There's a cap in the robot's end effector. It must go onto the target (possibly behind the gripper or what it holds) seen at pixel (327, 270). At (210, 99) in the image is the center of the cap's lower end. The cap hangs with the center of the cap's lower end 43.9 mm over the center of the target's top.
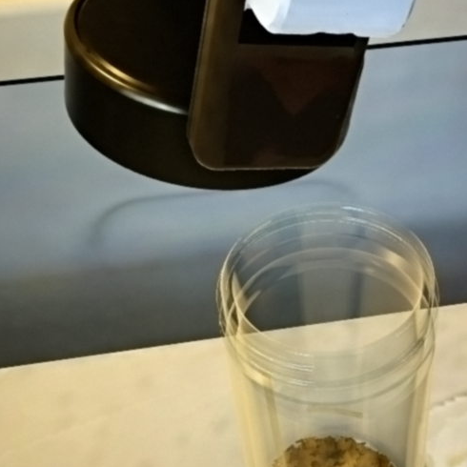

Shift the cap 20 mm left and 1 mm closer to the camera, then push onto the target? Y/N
No. That move goes the wrong way. Swing the cap's back end 12 degrees left, pivoting on its lower end. Move the cap 20 mm right and 1 mm closer to the camera. Then slide it straight on.
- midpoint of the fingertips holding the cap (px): (217, 75)
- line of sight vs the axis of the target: 44 degrees
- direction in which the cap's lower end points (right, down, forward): [-0.15, 0.76, 0.63]
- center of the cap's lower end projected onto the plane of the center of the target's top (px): (232, 273)
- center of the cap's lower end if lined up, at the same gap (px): (322, 95)
